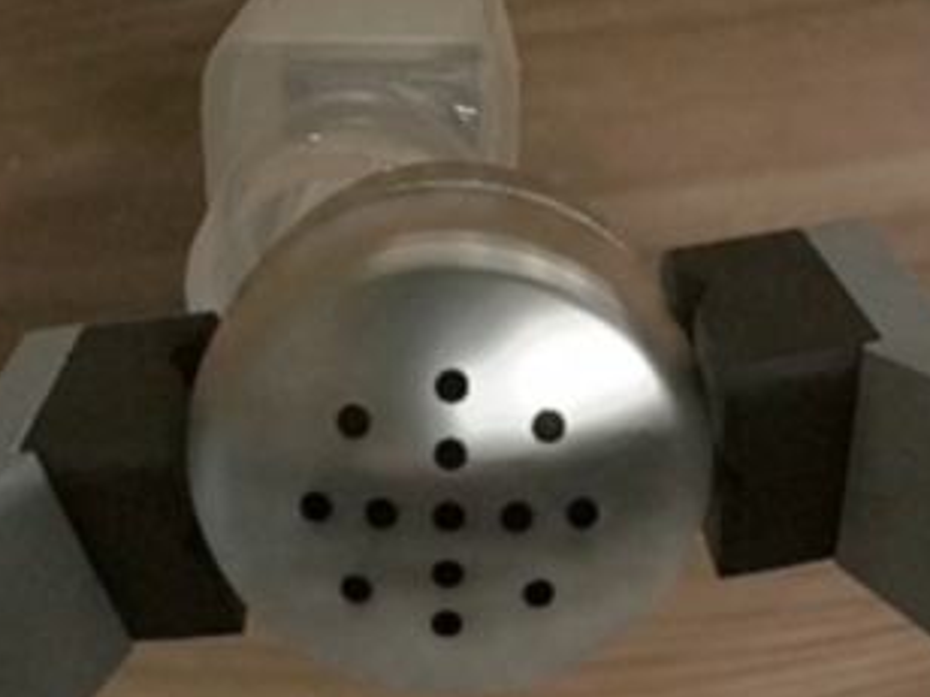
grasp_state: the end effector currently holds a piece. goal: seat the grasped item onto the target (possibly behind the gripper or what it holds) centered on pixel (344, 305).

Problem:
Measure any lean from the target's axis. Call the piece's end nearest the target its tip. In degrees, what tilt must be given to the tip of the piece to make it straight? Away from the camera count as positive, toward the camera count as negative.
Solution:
-15°

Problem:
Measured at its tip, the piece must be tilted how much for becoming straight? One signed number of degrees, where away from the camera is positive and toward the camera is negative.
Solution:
-15°

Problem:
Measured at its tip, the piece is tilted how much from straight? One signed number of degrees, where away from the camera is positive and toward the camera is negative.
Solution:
+15°

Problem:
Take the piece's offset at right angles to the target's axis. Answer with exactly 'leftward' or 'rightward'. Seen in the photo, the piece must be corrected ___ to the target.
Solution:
leftward

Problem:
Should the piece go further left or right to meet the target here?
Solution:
left

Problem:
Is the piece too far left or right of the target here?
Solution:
right

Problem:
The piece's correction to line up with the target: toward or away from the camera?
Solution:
Away

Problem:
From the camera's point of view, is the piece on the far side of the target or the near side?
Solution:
The near side

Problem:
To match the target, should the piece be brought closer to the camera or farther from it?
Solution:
Farther

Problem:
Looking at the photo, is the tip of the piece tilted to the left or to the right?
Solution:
To the right.

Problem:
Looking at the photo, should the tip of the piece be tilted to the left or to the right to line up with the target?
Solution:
To the left.
